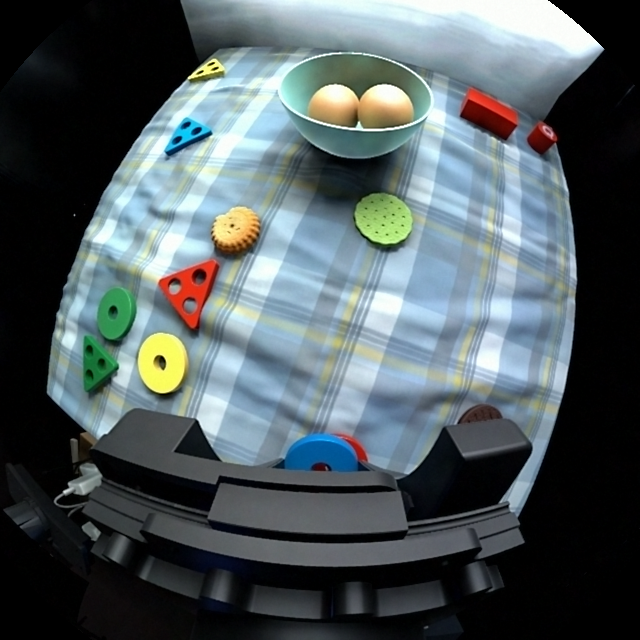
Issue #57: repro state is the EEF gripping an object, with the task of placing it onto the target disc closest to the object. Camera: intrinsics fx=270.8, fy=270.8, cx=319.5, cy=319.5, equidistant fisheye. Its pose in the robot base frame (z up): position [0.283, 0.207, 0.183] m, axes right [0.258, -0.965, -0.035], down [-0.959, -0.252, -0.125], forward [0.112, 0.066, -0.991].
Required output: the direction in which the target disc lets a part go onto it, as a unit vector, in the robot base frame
[0.00, 0.00, -1.00]
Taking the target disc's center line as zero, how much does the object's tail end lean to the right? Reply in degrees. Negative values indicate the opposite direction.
1
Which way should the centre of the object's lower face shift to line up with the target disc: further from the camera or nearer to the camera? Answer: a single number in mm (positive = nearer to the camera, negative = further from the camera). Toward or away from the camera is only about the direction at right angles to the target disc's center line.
-7.7
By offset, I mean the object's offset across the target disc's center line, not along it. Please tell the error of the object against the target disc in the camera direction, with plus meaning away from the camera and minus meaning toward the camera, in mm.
-7.7 mm
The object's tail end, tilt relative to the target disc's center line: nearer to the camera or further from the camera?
further
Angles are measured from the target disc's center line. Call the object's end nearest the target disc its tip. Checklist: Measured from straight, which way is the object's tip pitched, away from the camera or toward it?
The tip is pitched 11° toward the camera.
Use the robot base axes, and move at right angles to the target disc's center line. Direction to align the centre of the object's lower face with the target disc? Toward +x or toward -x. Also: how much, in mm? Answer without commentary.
5.2 mm -x
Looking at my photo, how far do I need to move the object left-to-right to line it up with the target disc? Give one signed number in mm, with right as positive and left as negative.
+9.0 mm
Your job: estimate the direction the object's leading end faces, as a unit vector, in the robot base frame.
[0.18, 0.06, -0.98]
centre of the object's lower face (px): (321, 464)
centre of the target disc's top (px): (335, 467)
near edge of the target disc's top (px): (335, 436)
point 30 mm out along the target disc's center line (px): (336, 487)
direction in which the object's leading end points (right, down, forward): [0.03, -0.06, 1.00]
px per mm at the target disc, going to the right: 1.5
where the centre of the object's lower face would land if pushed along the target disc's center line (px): (321, 456)
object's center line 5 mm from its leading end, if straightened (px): (321, 467)
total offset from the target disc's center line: 11.8 mm
